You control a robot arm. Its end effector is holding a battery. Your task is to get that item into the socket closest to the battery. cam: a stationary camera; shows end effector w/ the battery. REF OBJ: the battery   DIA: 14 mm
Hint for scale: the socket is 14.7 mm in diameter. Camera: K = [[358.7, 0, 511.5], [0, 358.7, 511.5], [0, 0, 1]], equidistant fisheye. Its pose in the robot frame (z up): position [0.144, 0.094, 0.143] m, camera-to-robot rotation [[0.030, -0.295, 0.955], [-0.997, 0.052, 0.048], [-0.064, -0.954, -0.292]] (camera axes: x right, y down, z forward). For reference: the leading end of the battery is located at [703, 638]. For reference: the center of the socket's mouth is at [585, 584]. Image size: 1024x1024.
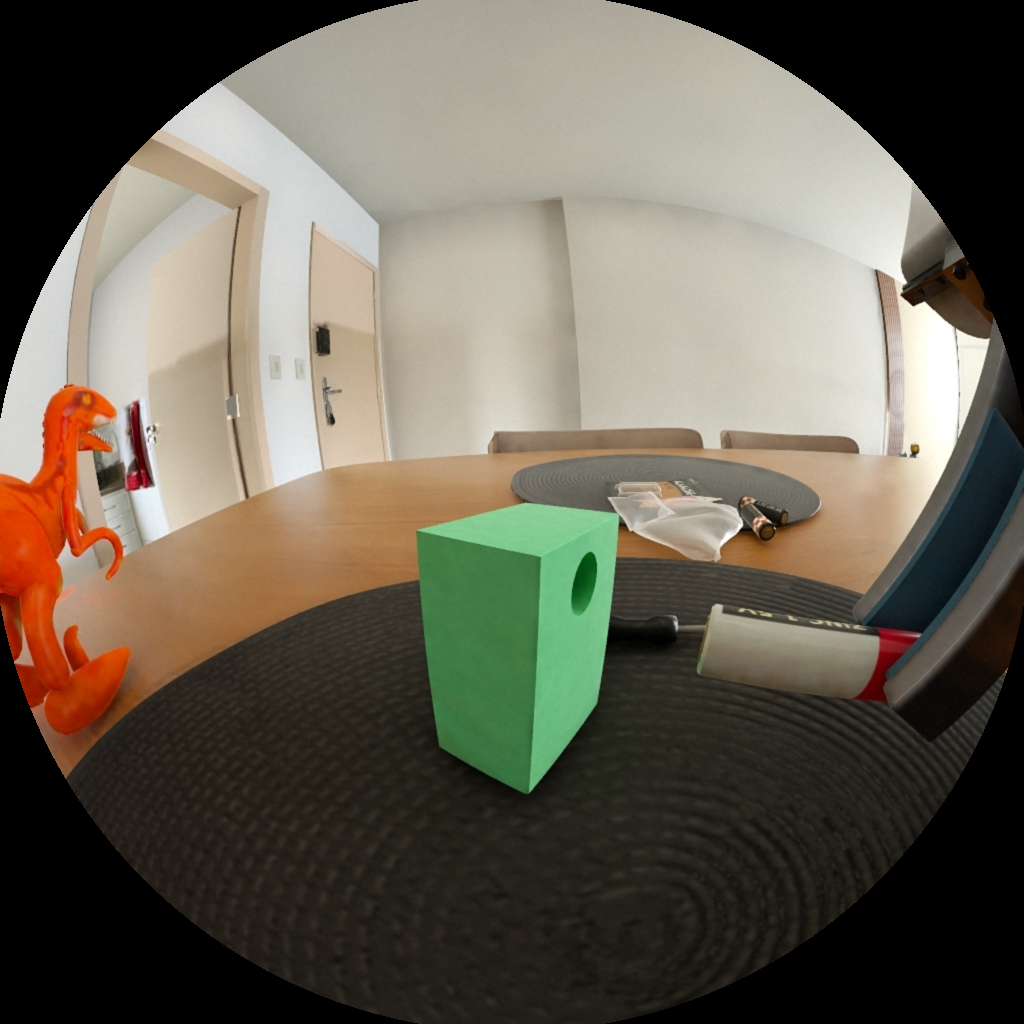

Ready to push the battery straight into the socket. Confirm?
Not yet. Shift the battery 6.2 mm toward the top of the picture and 3.2 mm to the far side. Then slide it straight in.
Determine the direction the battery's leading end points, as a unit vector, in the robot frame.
[0.53, 0.85, 0.01]
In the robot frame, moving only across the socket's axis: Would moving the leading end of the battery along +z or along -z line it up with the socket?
+z
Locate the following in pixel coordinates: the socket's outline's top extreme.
[592, 552]
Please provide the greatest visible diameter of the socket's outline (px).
66
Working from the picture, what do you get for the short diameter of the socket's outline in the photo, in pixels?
22
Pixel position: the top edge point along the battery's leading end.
[711, 603]
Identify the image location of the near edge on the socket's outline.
[573, 580]
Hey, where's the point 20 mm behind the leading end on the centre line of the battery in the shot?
[797, 654]
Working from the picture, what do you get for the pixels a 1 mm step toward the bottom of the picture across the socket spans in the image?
4.4
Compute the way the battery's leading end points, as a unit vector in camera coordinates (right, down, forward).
[-0.83, -0.12, 0.54]
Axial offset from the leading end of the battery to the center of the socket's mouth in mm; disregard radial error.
28.1 mm
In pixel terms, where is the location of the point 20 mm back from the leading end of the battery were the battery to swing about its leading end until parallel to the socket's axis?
[797, 654]
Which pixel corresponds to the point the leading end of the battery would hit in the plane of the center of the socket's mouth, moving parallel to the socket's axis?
[573, 610]
